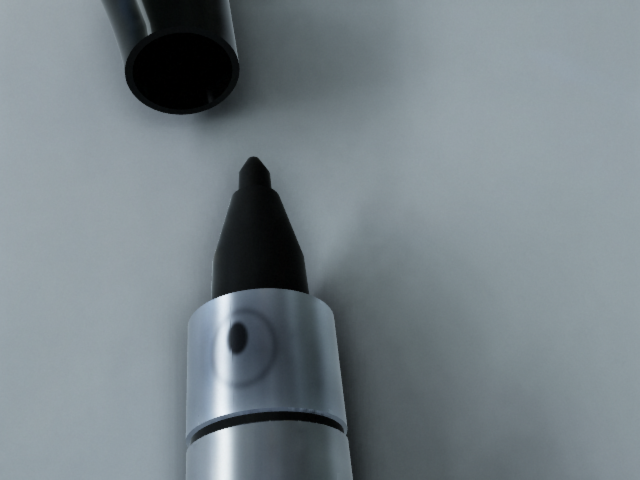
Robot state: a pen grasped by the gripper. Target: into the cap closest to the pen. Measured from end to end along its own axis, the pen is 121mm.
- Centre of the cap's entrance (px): (183, 73)
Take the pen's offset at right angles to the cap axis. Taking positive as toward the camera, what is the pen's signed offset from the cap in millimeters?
-1 mm
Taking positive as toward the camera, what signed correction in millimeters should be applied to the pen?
+1 mm
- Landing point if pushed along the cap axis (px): (233, 68)
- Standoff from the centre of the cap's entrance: 17 mm
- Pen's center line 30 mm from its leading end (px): (264, 380)
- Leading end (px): (253, 158)
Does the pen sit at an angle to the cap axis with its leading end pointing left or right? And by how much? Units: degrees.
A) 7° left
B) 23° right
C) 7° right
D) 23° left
C
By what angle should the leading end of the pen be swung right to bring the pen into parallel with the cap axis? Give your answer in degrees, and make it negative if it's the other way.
-7
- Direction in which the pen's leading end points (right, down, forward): [-0.10, -0.82, 0.57]
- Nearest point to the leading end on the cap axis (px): (198, 165)
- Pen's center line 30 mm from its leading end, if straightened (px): (301, 375)
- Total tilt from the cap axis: 7°
